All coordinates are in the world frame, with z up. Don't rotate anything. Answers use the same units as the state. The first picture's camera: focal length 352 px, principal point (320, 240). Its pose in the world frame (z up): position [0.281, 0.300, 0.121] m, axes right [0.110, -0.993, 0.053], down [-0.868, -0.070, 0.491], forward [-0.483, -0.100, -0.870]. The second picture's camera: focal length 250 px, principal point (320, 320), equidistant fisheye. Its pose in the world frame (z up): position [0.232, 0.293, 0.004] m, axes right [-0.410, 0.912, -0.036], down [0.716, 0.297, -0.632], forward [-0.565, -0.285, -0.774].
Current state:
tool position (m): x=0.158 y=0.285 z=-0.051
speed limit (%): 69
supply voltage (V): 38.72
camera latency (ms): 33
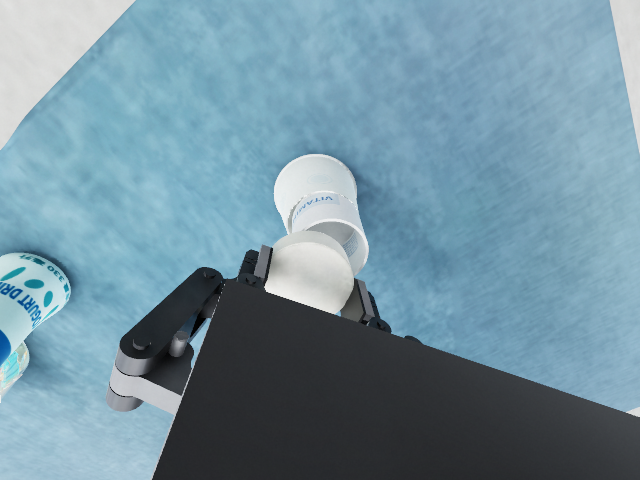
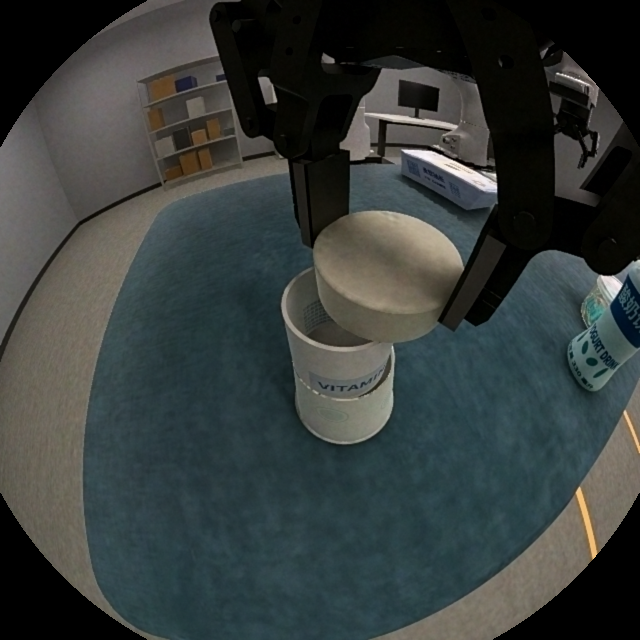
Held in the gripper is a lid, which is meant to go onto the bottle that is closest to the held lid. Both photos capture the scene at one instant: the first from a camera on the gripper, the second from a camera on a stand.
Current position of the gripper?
x=0.158 y=0.285 z=-0.051
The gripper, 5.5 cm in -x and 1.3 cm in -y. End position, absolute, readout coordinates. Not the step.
x=0.103 y=0.272 z=-0.051
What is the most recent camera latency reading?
33 ms
